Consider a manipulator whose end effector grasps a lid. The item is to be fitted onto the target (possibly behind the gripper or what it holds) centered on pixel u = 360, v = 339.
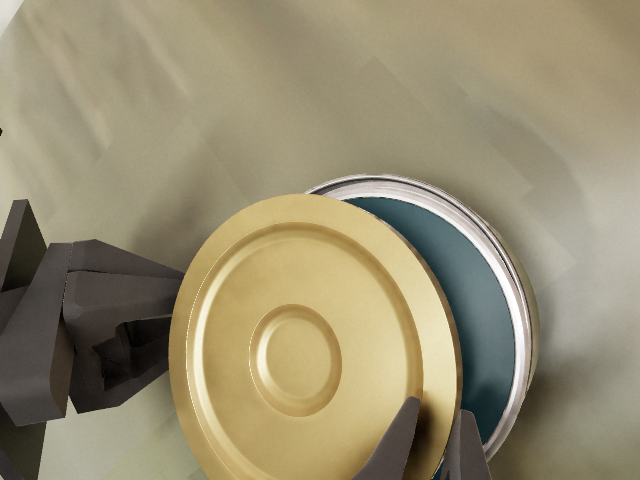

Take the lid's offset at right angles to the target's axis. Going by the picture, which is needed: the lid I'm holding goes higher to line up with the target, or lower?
higher
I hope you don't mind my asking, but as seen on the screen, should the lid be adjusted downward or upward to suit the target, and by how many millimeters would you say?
Upward, 0.8 mm
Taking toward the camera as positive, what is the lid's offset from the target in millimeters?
-19.4 mm
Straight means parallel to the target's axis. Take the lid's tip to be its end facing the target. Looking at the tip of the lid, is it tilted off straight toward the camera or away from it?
Toward
